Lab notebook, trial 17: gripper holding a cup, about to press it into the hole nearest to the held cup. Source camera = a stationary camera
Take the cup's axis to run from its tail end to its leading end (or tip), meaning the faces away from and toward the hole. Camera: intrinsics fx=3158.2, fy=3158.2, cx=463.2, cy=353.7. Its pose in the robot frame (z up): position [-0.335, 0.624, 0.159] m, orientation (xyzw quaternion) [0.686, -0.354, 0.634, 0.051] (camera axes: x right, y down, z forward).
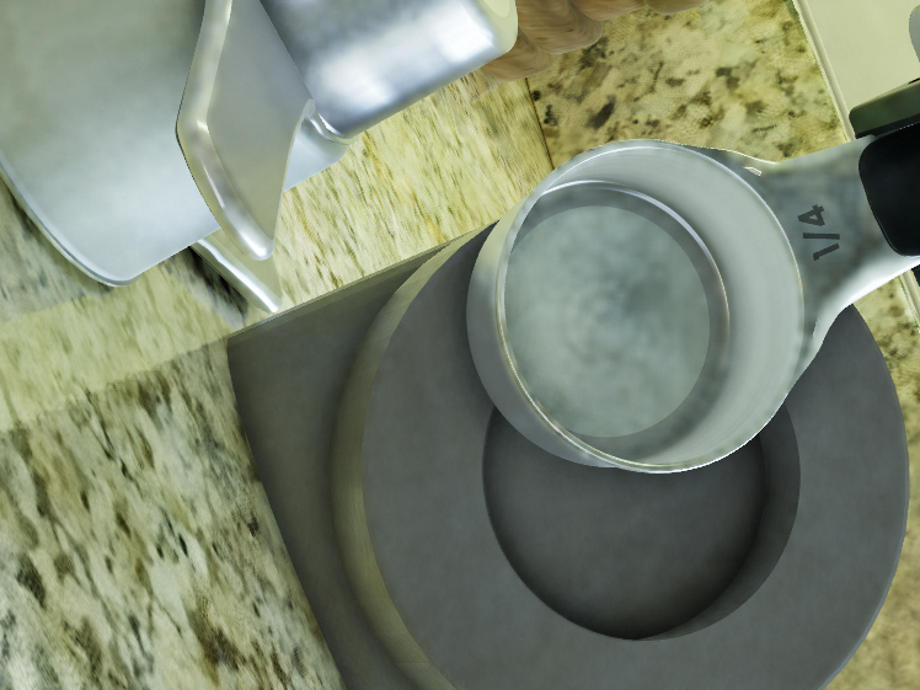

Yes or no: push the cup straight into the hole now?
No. Tilt the cup's tail end 3 deg nearer to the camera, pivoting on its leading end. Shift the cup 29 mm toward the bottom of the picture and 3 mm further from the camera. Then slide it straight in.
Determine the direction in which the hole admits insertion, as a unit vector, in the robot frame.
[0.76, -0.45, -0.47]
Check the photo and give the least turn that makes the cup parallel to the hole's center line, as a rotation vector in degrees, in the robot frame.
[-2, -3, 0]
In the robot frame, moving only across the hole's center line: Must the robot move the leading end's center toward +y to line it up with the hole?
no
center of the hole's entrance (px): (643, 471)
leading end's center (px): (601, 321)
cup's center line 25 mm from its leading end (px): (653, 305)
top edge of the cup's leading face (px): (565, 180)
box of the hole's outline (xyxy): [482, 304, 800, 640]
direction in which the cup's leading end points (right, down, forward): [-0.33, 0.11, 0.94]
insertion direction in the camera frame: [-0.28, 0.09, 0.96]
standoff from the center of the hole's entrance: 5 mm
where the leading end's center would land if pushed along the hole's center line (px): (592, 324)
